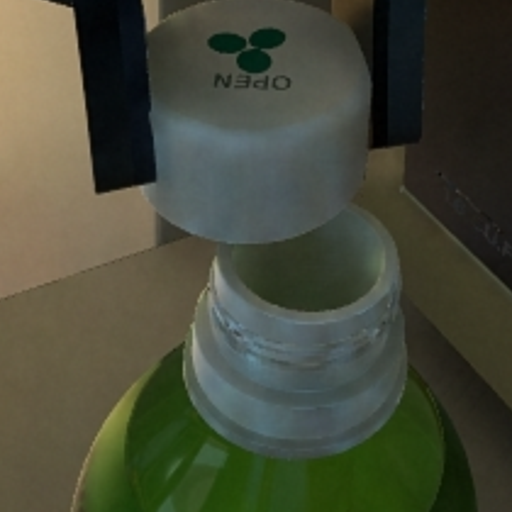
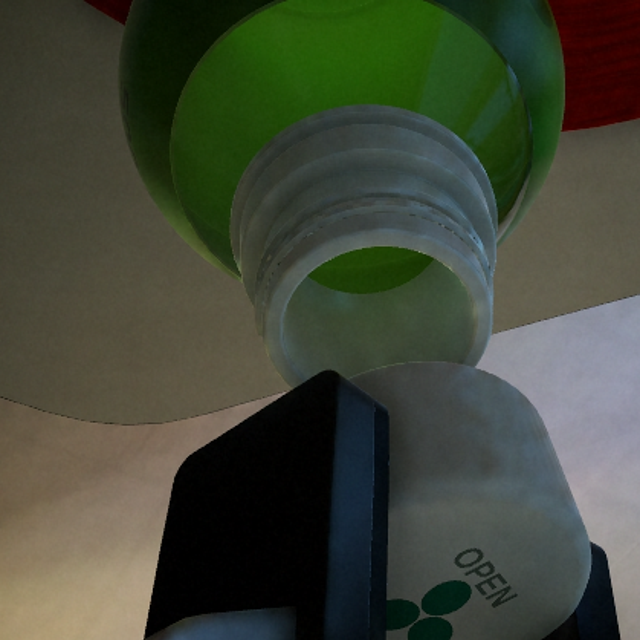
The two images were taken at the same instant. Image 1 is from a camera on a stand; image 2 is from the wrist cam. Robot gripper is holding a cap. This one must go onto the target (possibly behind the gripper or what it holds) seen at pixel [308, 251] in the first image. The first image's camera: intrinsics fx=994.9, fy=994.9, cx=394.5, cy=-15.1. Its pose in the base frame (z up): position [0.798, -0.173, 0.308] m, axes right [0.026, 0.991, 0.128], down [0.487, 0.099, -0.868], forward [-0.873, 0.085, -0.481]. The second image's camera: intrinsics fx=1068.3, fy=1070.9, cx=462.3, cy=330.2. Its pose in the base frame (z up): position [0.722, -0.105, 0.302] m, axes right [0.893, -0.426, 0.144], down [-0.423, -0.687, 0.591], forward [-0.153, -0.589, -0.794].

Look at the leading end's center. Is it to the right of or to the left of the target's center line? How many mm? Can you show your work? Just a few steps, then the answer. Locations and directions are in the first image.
Leading end at (252, 162), target at (308, 251)
Gap along the axis ≈ 12.4 mm
Pushed straight on, it lands at (247, 233)
Its miss has a component of 63.1 px left
Scale that way ≈ 7.32 px/mm
Offset = 63.1 / 7.32 = 8.6 mm
Answer: Left, 8.6 mm
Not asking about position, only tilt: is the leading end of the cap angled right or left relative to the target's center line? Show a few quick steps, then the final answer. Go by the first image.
Leading end at (252, 162)
10 mm back along its center line: (253, 104)
If it were straight, that would be at (257, 101)
The difference has a component of 3.8 px left
At about 7.93 px/mm, that's 3.8 / 7.93 = 0.5 mm
Its tail end leans asin(0.5 / 10) = 3° that way, so its leading end points right
Answer: Right
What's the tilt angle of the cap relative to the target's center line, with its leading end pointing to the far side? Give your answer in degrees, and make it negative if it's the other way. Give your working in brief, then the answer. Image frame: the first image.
If it were straight, the cap would be seen about 50° from end-on
It's seen about 47° from end-on
Its tail end leans 50 - 47 = 3° to the near side, so its leading end points to the far side
Answer: 3
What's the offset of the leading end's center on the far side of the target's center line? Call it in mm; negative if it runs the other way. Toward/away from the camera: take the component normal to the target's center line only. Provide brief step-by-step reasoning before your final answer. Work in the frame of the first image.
The first image: leading end at (252, 162), target at (308, 251)
The second image: leading end at (406, 469), target at (379, 329)
Let g be the gap along the axis, d the offset away from the first image's camera, and s the offset to the right in the first image
s ≈ -8.6 mm
In the first image it looks 10.6 mm out along the axis: 0.72 g + 0.7 d + 0.03 s = 10.6
In the second image it looks 0.7 mm across the axis (right is positive): -0.93 d - 0.38 s = 0.7
Solving: g = 12.4 mm, d = 2.8 mm
Answer: 2.8
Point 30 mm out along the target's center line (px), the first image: (330, 70)
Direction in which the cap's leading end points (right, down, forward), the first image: [-0.08, 0.84, 0.53]
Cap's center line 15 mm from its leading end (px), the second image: (434, 582)
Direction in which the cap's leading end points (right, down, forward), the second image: [-0.21, -0.60, 0.77]
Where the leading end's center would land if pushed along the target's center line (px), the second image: (394, 392)
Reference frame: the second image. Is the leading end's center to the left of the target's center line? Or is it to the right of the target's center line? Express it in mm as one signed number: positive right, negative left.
0.7
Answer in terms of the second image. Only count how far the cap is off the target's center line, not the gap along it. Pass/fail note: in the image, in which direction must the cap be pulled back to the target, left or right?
Left
